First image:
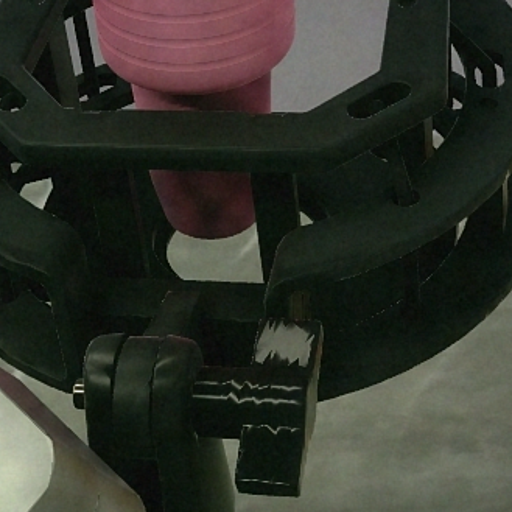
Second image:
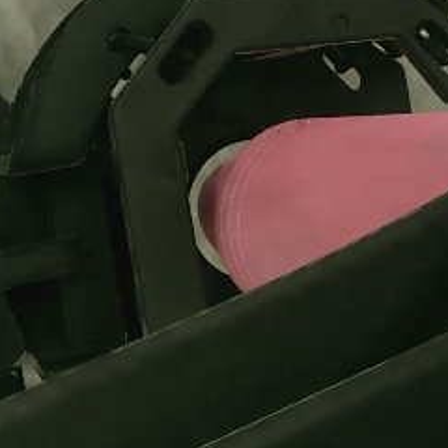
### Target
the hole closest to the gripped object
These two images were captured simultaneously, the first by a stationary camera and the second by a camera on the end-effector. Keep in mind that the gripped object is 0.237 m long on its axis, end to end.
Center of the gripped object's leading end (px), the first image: (214, 214)
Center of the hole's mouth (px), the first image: (239, 228)
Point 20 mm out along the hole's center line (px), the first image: (228, 137)
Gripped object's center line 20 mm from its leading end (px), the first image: (205, 118)
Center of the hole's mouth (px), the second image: (259, 209)
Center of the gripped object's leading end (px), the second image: (237, 206)
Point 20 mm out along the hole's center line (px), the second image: (294, 214)
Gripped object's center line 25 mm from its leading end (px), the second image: (283, 214)
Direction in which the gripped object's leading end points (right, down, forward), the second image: [-0.32, 0.00, 0.95]
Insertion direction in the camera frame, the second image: [-0.31, 0.02, 0.95]
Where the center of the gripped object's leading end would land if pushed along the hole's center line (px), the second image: (223, 204)
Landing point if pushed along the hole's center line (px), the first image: (219, 252)

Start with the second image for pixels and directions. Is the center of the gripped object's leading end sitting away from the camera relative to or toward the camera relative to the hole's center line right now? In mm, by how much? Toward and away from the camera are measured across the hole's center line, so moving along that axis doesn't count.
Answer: 7.3 mm toward

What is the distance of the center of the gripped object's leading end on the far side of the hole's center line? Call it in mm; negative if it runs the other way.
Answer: -7.3

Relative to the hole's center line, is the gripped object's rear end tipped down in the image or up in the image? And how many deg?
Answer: 1° down

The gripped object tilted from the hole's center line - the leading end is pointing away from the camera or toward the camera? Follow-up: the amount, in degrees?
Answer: 1° toward
